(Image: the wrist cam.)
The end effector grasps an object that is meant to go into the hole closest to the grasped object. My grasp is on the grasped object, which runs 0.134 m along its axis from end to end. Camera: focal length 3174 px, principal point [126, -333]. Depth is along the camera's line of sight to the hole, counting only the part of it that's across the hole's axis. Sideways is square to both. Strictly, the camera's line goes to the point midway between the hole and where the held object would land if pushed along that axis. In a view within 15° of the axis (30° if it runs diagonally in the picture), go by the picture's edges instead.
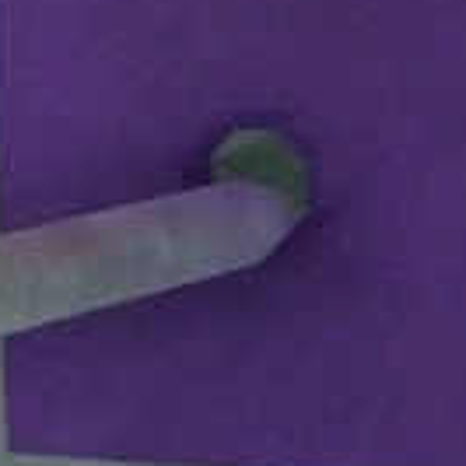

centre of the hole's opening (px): [244, 191]
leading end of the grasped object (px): [279, 212]
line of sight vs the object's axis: 35°
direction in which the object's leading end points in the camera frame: [0.60, -0.01, 0.80]
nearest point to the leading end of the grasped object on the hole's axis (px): [234, 196]
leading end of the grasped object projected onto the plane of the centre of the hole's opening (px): [289, 208]
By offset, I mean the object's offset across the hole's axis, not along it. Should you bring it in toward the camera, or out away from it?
Out away from it
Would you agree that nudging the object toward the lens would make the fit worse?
Yes
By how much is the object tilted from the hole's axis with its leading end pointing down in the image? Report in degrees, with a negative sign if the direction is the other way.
+6
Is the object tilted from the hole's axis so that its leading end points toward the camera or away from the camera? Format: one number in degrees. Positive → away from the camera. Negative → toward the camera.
-10
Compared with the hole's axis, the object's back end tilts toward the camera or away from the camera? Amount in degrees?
10° away
